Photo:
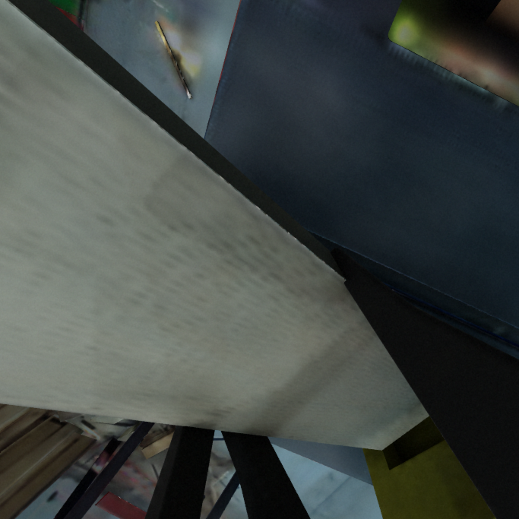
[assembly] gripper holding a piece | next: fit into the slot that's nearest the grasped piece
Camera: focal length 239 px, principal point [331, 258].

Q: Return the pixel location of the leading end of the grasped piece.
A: [416, 403]
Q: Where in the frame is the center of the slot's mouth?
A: [428, 423]
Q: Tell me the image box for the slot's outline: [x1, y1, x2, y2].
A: [376, 376, 494, 470]
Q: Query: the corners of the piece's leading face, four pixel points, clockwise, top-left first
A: [369, 419], [450, 356], [473, 384], [382, 450]
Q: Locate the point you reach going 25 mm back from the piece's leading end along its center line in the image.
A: [396, 394]
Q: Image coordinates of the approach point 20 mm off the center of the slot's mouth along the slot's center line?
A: [413, 416]
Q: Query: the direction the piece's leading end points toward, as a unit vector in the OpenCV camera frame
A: [0.62, 0.53, 0.58]
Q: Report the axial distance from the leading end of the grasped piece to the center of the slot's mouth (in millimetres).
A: 5.1
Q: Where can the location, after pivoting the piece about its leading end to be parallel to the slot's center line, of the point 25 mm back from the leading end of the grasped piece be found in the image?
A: [396, 393]
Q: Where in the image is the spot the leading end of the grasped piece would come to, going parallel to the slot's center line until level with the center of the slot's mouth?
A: [420, 404]
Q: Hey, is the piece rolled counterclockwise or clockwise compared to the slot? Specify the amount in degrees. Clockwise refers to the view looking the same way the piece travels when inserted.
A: 5° counterclockwise
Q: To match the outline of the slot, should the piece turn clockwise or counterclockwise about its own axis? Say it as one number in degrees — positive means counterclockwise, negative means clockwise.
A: -5
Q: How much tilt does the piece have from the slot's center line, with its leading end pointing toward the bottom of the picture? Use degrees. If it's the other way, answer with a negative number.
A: -1
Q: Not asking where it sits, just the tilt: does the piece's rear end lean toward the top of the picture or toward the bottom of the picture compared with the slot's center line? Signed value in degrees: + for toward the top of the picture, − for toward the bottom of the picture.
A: -1
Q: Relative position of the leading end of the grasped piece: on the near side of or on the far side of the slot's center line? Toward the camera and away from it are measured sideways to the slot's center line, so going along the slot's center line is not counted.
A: Far side
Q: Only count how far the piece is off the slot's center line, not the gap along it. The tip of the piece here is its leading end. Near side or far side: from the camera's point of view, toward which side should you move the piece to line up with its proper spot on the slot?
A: Near side
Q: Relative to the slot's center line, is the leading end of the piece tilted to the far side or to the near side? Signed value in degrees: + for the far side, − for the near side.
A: 1
